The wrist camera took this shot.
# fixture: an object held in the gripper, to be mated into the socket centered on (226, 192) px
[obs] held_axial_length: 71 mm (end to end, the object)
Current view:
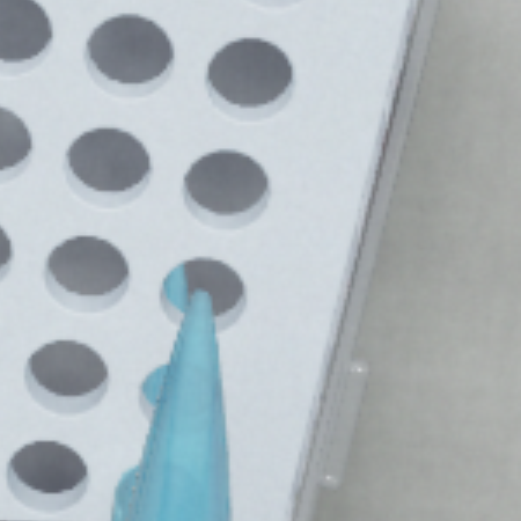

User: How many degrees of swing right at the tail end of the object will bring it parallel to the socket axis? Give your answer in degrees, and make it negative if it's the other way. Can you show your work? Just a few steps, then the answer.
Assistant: Leading end at x=200, y=299
30 mm back along its center line: x=183, y=478
If it were straight, that would be at x=188, y=503
The difference has a component of 6.2 px left
At about 15.77 px/mm, that's 6.2 / 15.77 = 0.4 mm
Its tail end leans asin(0.4 / 30) = 1° that way, so its leading end points right
Answer: 1
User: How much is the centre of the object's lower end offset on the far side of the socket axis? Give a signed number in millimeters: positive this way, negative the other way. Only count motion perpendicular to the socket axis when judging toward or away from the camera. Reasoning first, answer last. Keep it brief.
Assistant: Leading end at x=200, y=299, socket at x=226, y=192
Gap along the axis ≈ 29.4 mm
Pushed straight in, it lands at x=209, y=152
Its miss has a component of 38.8 px closer to the camera
Scale that way ≈ 10.58 px/mm
Offset = 38.8 / 10.58 = 3.7 mm
Answer: -3.7
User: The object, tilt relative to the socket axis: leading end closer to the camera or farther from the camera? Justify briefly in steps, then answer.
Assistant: Leading end at x=200, y=299
30 mm back along its center line: x=183, y=478
If it were straight, that would be at x=188, y=503
The difference has a component of 24.5 px closer to the camera
At about 13.74 px/mm, that's 24.5 / 13.74 = 1.8 mm
Its tail end leans asin(1.8 / 30) = 3° that way, so its leading end points farther from the camera
Answer: Farther
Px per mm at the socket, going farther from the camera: 10.5
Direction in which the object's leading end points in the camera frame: [0.05, -0.32, 0.95]
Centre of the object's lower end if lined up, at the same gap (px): x=219, y=343
